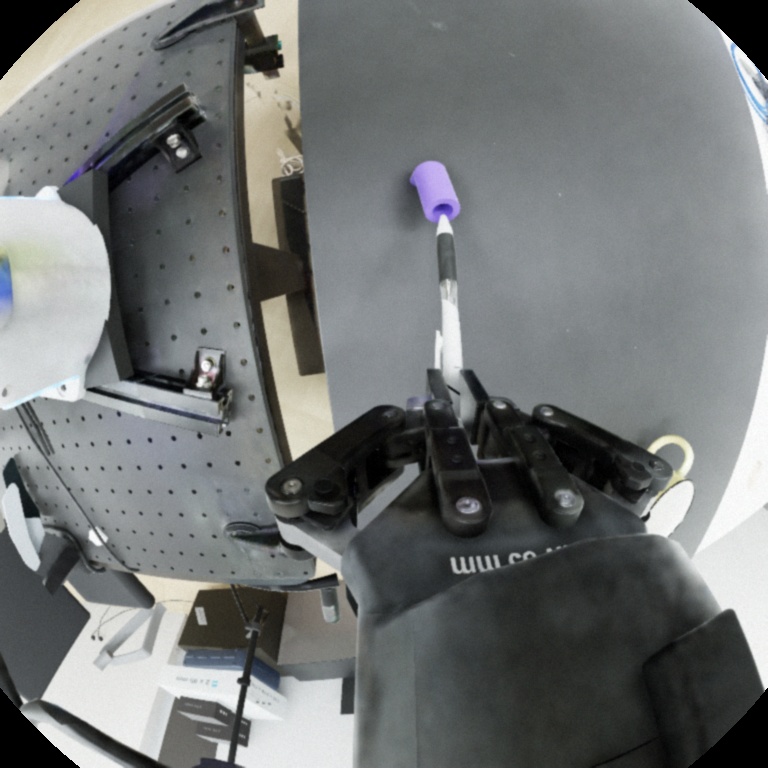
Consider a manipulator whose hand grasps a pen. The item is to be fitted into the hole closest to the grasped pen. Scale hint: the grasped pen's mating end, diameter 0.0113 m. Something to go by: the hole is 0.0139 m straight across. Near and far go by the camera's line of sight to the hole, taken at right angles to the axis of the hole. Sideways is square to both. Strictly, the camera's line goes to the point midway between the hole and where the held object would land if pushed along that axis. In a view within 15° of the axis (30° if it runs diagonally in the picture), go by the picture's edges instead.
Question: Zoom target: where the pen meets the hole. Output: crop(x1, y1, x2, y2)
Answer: crop(380, 180, 480, 280)
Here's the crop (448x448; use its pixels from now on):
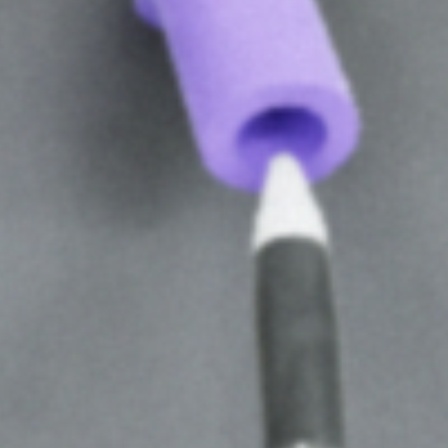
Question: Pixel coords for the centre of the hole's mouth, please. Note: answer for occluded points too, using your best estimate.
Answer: (280, 139)
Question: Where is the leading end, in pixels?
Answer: (283, 162)
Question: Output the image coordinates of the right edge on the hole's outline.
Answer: (326, 126)
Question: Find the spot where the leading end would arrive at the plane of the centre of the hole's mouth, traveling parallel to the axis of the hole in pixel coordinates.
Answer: (279, 151)
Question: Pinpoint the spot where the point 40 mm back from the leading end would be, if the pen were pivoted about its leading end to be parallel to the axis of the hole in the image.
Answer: (349, 378)
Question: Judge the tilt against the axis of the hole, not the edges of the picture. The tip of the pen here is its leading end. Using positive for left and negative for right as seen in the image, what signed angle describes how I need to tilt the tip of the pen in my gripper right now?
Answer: 9.0°
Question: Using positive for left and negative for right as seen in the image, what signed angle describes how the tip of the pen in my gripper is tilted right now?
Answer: -9.0°
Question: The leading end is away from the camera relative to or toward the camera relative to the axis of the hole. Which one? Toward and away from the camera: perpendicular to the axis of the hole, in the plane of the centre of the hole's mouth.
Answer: away
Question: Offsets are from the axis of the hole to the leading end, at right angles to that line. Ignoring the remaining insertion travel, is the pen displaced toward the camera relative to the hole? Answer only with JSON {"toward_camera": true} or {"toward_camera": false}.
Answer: {"toward_camera": false}
